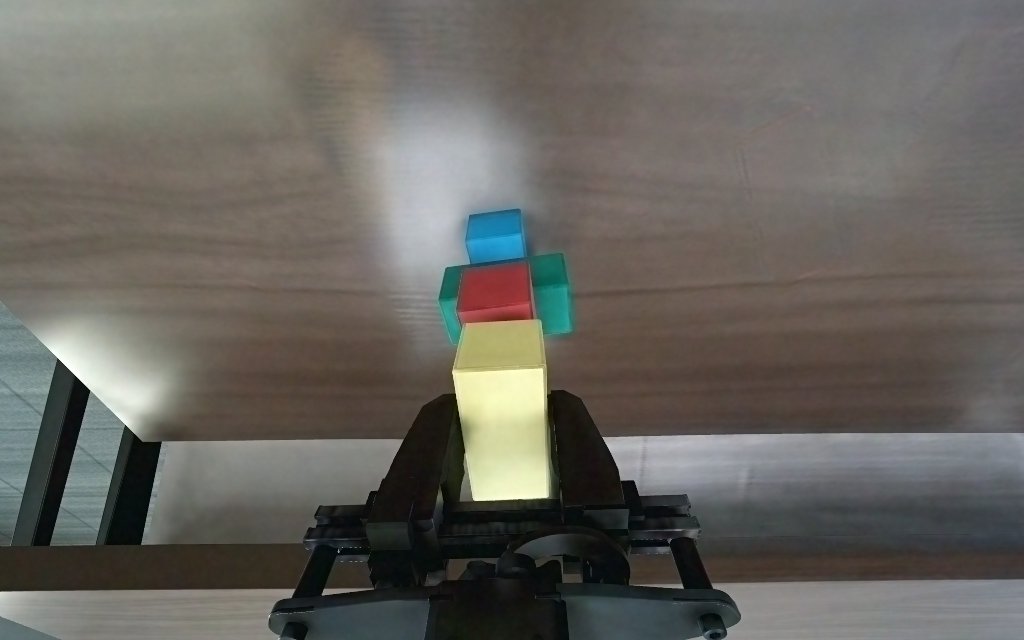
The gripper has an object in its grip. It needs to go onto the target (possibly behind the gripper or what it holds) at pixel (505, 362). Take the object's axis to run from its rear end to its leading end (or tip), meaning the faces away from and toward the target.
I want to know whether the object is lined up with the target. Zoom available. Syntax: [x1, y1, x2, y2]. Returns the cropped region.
[370, 280, 610, 520]
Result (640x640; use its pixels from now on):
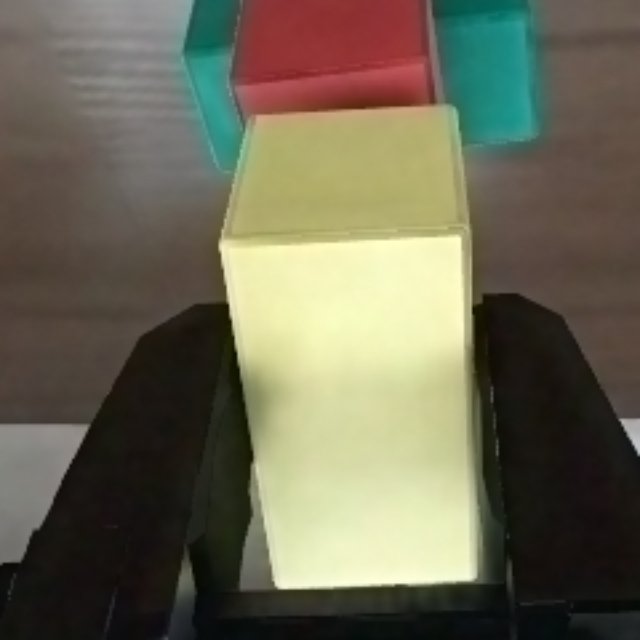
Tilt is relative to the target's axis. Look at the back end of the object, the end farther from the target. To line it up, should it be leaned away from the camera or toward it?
Away
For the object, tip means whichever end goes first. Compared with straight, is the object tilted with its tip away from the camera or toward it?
It's tilted with its tip away from the camera.
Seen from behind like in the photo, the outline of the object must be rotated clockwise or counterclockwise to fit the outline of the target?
counterclockwise
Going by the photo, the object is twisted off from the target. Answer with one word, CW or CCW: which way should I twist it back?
CCW
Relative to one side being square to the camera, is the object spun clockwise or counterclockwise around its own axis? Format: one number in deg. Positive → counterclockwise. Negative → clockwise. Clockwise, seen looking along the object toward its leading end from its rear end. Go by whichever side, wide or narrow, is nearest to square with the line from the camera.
3.9
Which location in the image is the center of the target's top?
(361, 221)
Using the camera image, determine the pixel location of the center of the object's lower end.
(365, 287)
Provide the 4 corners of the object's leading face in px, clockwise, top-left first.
(245, 113), (456, 102), (464, 432), (289, 440)
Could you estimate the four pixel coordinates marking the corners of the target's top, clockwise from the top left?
(223, 81), (431, 56), (472, 334), (305, 351)
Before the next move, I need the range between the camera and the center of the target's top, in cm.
17.3 cm
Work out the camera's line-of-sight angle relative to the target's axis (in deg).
45.7°
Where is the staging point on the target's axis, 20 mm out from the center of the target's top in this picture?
(360, 321)
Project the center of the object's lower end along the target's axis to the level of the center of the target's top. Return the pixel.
(365, 221)
